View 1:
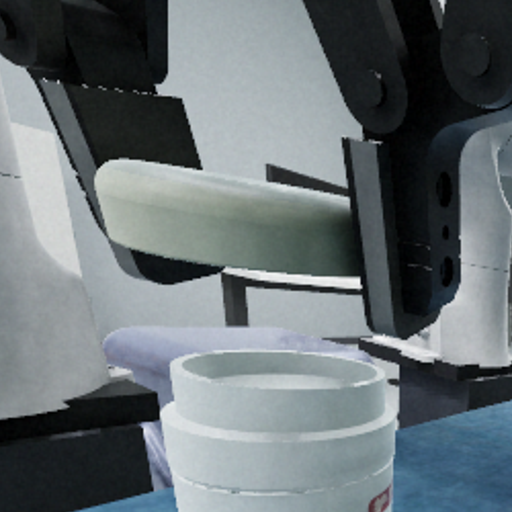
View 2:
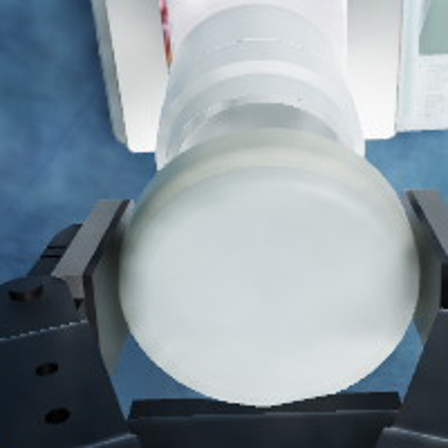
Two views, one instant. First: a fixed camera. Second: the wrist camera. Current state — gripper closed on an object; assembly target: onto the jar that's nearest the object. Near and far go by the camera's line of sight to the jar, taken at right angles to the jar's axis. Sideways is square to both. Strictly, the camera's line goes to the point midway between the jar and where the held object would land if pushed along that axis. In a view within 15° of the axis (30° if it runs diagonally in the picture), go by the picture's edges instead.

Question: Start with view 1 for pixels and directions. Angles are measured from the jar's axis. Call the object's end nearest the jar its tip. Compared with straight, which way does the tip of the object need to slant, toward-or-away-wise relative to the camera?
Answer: Toward the camera
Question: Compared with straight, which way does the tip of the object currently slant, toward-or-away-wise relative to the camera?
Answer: Away from the camera
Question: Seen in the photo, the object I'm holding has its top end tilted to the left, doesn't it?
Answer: Yes
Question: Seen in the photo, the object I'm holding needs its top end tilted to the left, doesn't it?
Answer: No
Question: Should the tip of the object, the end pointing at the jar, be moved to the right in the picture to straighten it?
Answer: No
